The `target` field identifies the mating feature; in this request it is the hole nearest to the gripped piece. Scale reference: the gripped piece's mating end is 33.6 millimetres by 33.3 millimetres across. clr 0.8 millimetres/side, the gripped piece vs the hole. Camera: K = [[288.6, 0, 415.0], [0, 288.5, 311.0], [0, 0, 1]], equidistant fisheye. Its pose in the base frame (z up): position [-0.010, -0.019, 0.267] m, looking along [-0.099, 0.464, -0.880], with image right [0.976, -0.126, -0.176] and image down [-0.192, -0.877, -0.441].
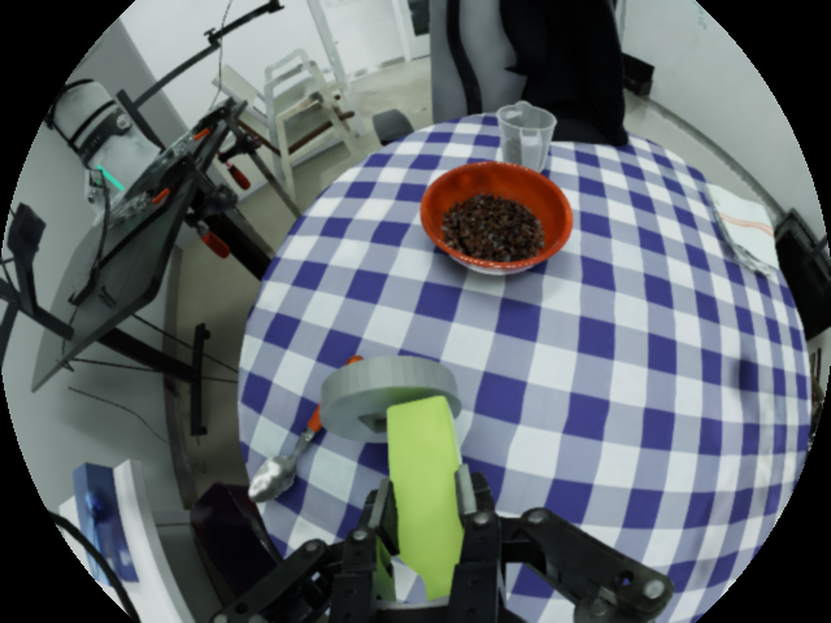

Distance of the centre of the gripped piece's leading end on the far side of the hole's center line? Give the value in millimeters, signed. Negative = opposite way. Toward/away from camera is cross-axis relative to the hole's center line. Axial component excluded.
-18

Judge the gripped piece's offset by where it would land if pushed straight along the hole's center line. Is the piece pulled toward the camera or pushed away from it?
pulled

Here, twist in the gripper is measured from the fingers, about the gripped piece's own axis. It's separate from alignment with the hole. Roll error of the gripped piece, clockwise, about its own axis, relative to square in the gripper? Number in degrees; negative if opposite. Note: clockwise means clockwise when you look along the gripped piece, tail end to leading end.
-2

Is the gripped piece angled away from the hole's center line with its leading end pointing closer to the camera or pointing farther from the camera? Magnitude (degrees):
farther, 5°

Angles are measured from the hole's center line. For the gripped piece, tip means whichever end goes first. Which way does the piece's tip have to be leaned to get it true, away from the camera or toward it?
Toward

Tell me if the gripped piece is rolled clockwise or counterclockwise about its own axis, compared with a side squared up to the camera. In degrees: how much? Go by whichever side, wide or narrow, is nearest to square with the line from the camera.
counterclockwise, 11°

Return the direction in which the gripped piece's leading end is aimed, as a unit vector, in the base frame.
[-0.04, 0.94, -0.35]

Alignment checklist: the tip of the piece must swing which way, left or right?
left

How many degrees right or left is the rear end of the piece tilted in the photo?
2° left.

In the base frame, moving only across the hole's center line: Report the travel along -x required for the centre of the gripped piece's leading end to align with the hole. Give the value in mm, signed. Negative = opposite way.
22

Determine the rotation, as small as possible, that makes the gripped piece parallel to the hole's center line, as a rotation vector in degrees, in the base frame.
[5, 1, 1]

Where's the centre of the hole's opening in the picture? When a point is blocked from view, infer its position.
[391, 421]

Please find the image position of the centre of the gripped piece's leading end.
[421, 412]

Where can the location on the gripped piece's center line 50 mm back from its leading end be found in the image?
[432, 496]

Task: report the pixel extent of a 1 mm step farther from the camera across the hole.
0.6

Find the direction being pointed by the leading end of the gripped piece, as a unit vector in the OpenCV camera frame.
[-0.09, -0.66, 0.75]

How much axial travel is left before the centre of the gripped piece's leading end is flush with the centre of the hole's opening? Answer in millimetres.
4 mm

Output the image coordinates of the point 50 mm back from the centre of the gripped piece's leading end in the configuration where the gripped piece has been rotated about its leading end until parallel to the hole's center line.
[436, 496]

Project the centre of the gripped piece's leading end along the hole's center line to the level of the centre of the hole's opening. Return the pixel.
[420, 406]
